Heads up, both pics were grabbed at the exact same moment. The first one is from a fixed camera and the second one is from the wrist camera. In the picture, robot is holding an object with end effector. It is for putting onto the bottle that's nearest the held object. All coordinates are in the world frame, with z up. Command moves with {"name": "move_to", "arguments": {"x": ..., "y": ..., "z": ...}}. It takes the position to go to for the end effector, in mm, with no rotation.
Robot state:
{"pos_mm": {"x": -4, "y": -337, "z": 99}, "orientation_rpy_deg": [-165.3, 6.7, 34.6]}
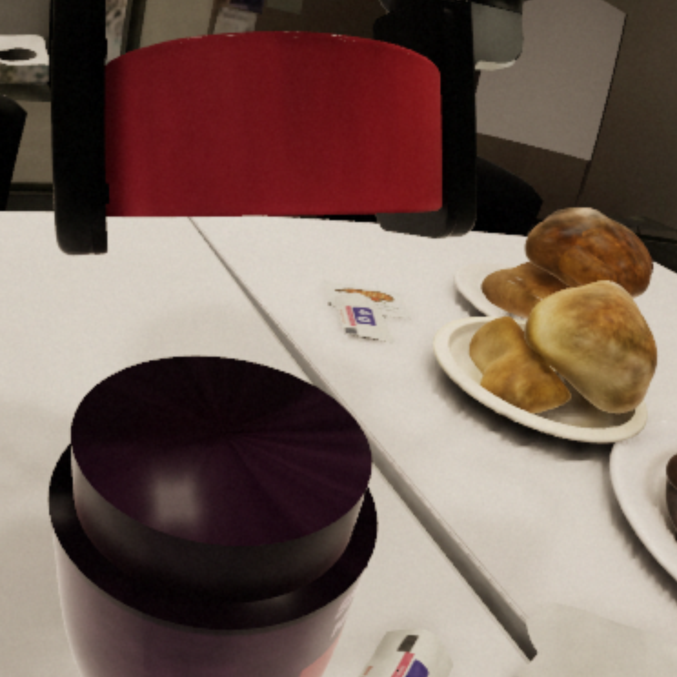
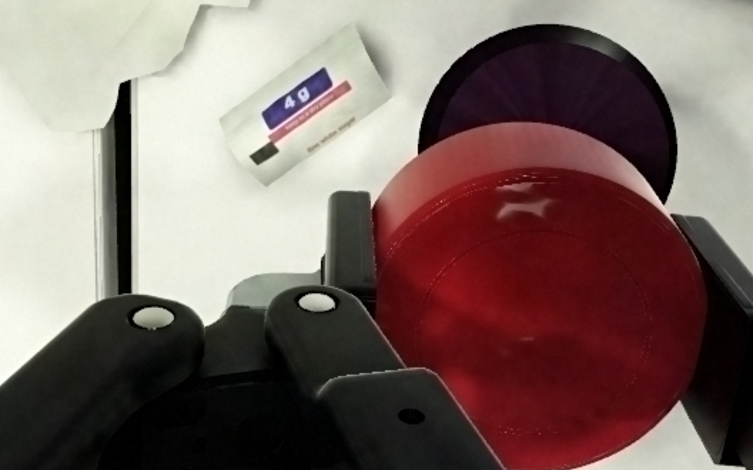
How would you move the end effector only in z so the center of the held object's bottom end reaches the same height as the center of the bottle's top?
{"name": "move_to", "arguments": {"x": -4, "y": -337, "z": 71}}

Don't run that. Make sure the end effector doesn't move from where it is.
{"name": "move_to", "arguments": {"x": -4, "y": -337, "z": 99}}

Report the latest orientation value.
[-165.3, 6.7, 34.6]
